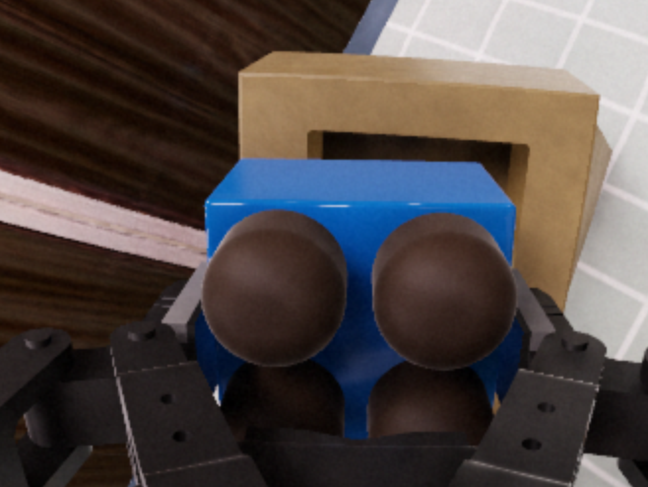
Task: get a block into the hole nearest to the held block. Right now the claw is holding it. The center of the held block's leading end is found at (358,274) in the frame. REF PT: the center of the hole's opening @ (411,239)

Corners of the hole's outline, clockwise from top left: (307,129), (530,144), (502,335), (306,321)
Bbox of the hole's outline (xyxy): [306, 129, 530, 335]
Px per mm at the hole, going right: 3.4
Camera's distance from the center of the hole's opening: 18.8 cm
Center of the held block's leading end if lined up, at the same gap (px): (410,275)
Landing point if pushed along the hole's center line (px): (365,238)

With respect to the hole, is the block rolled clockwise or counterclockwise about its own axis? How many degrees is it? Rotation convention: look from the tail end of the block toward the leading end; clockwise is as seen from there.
1 degree counterclockwise

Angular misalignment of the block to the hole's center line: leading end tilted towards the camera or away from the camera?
Away

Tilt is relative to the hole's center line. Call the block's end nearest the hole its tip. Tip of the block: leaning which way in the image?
Left

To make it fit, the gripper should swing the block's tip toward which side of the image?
Right

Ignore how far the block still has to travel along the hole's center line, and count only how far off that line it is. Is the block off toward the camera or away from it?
away

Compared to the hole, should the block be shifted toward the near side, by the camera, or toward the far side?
Toward the near side, 1 mm.
